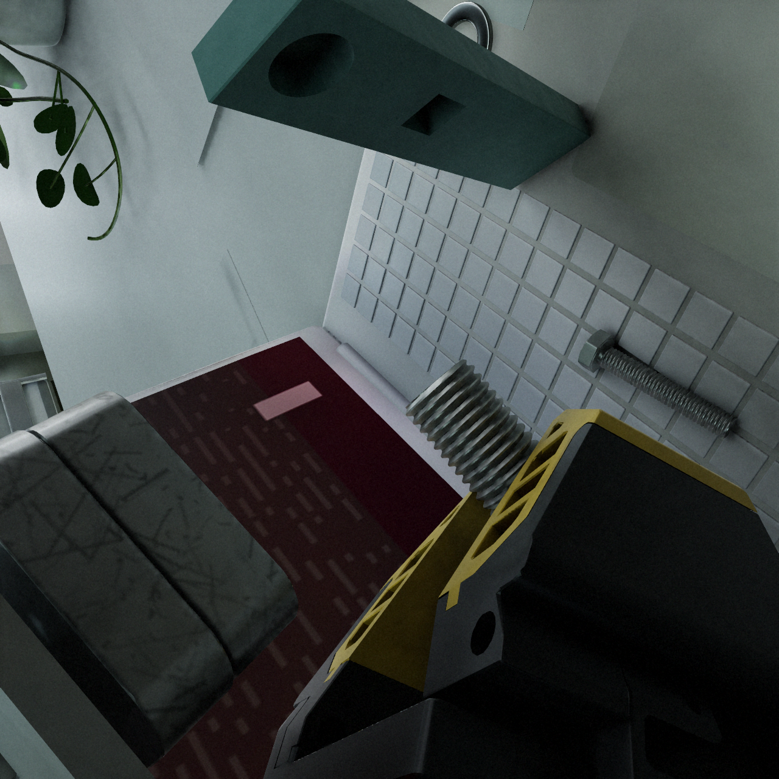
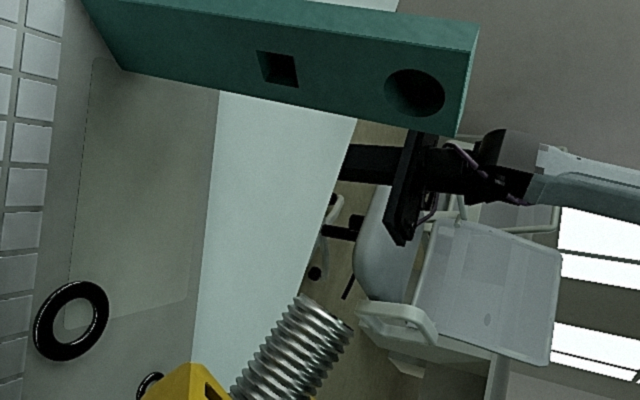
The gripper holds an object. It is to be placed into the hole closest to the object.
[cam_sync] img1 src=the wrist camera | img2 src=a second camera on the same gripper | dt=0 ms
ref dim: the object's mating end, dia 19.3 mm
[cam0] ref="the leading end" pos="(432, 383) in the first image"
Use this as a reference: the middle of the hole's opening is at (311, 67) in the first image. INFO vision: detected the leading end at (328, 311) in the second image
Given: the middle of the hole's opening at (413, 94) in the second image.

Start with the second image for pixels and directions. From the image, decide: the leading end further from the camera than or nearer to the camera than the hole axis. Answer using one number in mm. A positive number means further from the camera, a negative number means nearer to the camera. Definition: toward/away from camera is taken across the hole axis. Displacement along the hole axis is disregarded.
0.6

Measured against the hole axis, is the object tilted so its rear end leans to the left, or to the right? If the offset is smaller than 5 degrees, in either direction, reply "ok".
Left

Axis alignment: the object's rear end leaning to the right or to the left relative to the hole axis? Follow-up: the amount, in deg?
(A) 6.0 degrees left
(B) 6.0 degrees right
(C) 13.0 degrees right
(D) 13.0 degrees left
D

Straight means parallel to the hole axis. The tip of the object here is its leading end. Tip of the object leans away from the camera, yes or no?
No

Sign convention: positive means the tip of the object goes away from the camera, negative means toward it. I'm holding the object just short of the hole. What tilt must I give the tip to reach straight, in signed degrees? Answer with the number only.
16.3
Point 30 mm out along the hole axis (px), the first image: (351, 172)
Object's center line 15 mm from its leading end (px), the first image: (475, 433)
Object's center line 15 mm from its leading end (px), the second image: (295, 359)
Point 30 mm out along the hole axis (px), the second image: (389, 156)
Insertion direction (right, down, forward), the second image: [0.37, -0.79, 0.49]
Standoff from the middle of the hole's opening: 85.4 mm
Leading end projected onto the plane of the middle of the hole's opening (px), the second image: (413, 95)
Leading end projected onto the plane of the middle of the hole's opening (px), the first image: (313, 65)
